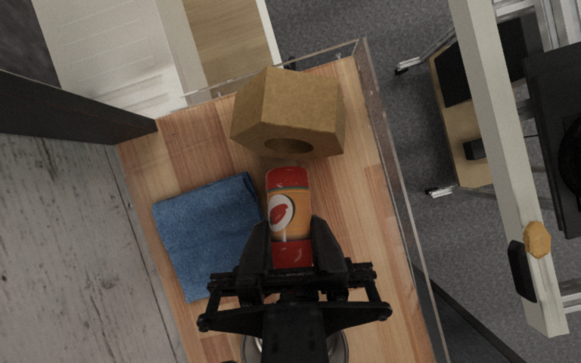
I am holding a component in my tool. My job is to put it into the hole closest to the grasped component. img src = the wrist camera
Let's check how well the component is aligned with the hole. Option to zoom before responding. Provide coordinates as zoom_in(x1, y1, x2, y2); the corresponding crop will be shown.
zoom_in(190, 110, 400, 320)
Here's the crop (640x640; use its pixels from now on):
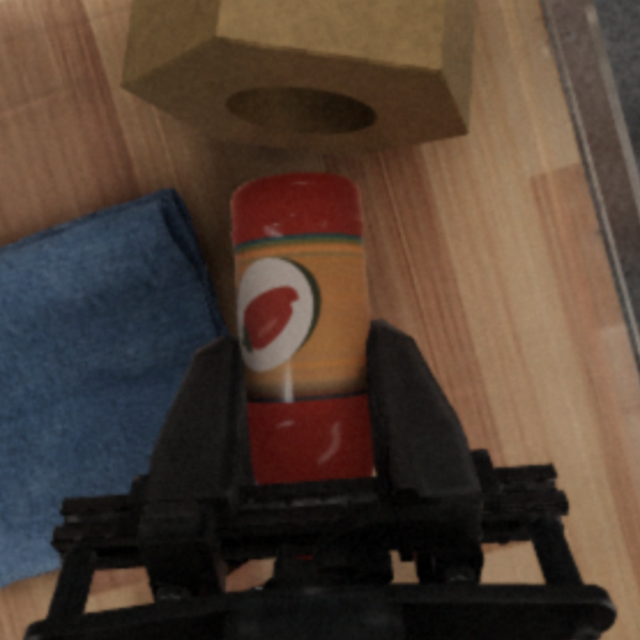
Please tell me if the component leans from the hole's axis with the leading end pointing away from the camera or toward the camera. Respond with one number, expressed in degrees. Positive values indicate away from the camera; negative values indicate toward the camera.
3
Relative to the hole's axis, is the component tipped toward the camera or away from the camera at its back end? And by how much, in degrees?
toward, 3°
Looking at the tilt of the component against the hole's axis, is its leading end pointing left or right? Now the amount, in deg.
left, 9°
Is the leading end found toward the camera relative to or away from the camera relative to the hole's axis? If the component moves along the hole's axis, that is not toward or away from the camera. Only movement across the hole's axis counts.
away
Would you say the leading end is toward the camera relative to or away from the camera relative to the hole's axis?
away
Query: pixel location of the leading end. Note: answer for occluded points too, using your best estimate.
[295, 184]
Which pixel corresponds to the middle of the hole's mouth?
[301, 113]
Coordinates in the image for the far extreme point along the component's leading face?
[294, 197]
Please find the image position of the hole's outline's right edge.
[376, 120]
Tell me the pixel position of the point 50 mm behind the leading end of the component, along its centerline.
[308, 380]
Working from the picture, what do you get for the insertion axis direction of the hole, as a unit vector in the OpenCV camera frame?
[0.09, -0.99, 0.14]
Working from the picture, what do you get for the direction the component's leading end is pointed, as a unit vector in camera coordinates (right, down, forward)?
[-0.07, -0.98, 0.18]
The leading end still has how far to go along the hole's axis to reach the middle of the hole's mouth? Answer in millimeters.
14.7 mm
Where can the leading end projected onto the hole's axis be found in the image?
[295, 172]
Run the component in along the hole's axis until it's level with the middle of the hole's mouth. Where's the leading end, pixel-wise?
[300, 130]
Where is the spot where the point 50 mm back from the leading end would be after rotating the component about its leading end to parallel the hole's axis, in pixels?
[277, 379]
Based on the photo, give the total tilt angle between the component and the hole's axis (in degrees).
9°
